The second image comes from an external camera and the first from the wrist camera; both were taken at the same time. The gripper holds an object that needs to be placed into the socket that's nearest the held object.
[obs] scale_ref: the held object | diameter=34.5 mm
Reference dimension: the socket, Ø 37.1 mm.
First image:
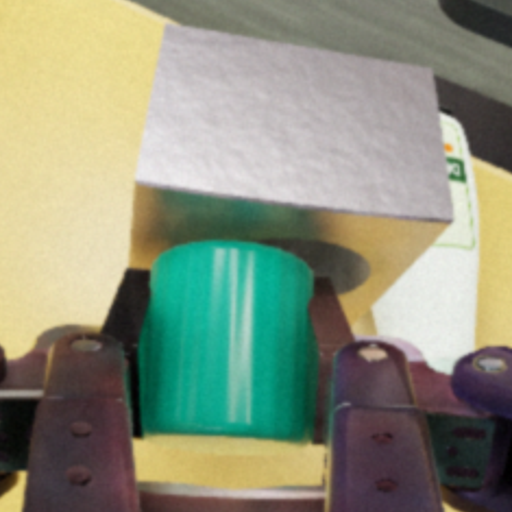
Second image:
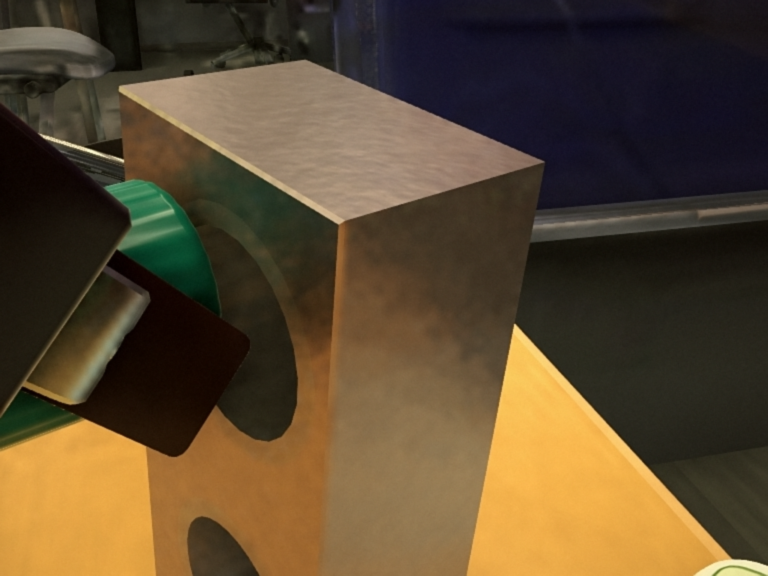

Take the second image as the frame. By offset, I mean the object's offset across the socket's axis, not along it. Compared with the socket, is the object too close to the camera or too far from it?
Too far
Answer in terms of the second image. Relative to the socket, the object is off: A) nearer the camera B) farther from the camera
B
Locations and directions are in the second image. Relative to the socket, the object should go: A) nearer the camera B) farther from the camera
A
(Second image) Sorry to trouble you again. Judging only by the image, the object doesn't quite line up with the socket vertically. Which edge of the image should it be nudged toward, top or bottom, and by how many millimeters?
Bottom, 12.2 mm
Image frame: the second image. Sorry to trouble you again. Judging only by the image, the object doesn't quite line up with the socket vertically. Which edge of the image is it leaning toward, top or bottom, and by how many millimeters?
Top, 12.2 mm
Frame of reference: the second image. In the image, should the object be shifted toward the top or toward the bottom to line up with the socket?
Toward the bottom
